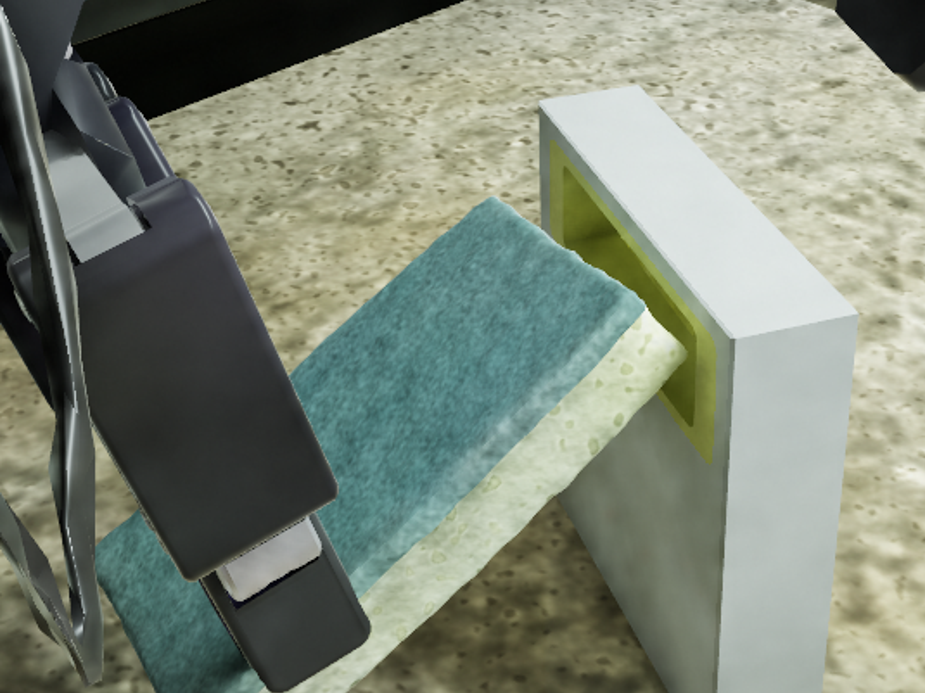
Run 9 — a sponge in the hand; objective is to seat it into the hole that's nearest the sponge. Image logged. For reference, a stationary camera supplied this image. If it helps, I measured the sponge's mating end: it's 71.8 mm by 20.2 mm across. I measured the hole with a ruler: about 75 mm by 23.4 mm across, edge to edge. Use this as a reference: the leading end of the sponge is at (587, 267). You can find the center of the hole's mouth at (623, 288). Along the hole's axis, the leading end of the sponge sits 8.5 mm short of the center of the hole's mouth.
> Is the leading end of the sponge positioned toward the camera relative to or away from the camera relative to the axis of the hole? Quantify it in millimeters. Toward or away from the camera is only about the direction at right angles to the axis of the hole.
Toward, 5.2 mm
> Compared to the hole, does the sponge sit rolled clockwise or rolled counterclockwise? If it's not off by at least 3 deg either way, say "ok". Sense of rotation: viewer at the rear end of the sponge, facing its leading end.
Counterclockwise
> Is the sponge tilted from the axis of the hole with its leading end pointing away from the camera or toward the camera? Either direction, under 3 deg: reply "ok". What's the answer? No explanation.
Toward
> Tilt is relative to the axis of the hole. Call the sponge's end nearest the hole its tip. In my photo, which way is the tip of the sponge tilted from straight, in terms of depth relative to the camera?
Toward the camera
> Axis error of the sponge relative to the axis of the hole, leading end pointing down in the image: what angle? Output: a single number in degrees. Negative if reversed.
-32
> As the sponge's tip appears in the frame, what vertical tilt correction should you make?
Tip tilted down
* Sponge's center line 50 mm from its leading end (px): (404, 437)
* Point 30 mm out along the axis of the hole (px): (484, 314)
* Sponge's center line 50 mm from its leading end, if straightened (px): (345, 312)
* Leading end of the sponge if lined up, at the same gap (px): (584, 295)
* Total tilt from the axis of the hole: 33 deg
